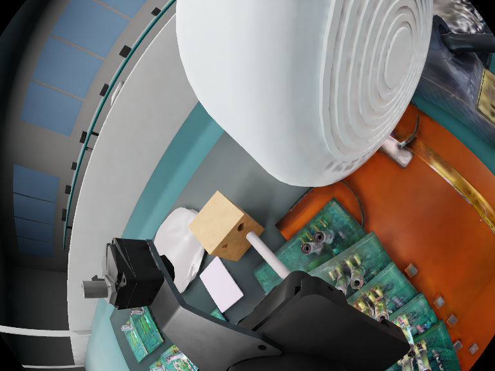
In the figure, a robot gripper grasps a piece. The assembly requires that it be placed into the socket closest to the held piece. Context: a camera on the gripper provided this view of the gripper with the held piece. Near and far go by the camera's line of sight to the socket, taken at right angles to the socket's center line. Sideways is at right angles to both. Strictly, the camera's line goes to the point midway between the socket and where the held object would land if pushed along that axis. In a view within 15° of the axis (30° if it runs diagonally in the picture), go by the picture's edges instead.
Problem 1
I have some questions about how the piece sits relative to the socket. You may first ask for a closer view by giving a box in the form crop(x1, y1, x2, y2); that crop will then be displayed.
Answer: crop(210, 200, 310, 300)
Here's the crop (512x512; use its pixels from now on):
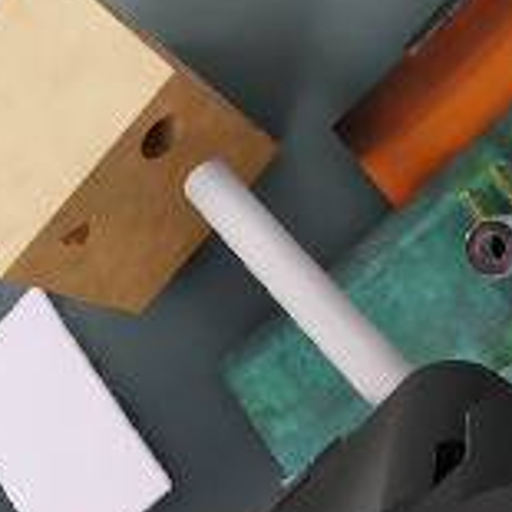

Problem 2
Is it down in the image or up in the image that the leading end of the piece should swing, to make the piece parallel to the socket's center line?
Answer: Down

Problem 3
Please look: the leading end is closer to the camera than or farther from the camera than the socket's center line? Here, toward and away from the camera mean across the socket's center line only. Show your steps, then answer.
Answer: Leading end at (202, 176), socket at (162, 136)
Gap along the axis ≈ 8.3 mm
Pushed straight in, it lands at (176, 152)
Its miss has a component of 20.6 px farther from the camera
Scale that way ≈ 2.47 px/mm
Offset = 20.6 / 2.47 = 8.3 mm
So: Farther

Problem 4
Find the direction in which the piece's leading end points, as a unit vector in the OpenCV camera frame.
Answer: [-0.56, -0.51, 0.64]

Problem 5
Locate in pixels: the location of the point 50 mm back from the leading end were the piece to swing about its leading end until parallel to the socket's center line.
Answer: (383, 339)

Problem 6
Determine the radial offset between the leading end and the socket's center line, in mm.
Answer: 8.4 mm
